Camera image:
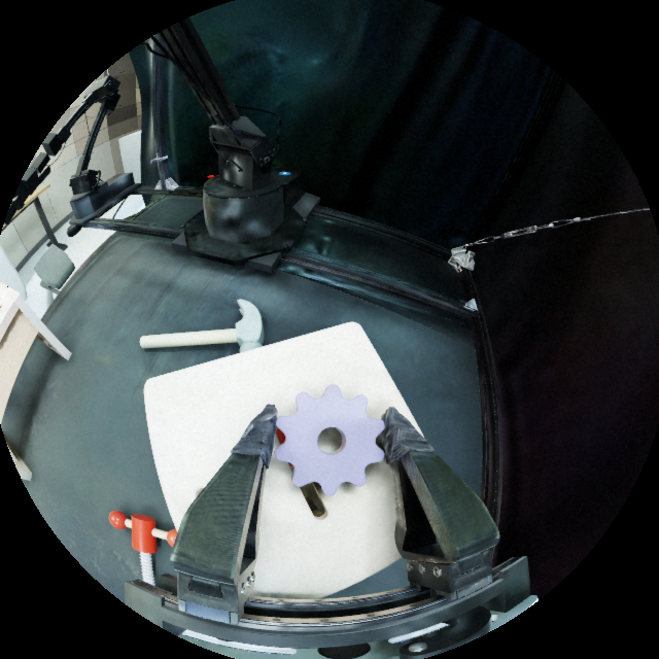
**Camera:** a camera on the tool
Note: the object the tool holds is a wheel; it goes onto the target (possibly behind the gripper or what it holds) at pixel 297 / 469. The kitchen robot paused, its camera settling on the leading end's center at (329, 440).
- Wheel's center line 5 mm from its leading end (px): (330, 440)
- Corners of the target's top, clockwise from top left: (142, 378), (357, 319), (463, 510), (226, 622)
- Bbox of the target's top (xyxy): [142, 319, 463, 622]
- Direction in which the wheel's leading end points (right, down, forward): [-0.15, 0.38, 0.91]
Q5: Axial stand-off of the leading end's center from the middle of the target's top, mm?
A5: Unclear from nearly end-on: probably 2 to 15 mm. A side view would help.
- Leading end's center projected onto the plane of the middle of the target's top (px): (326, 442)
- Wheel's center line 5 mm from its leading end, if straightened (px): (331, 438)
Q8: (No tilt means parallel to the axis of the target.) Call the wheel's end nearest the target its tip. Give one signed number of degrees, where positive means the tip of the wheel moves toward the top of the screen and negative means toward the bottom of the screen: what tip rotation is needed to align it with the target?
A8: -12.4
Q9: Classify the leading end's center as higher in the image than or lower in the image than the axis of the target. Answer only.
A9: Higher
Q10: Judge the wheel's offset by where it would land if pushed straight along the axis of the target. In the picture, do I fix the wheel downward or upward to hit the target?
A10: Fix it downward in the picture.
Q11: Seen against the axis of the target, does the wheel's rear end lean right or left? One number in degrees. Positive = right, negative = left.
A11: -1.4
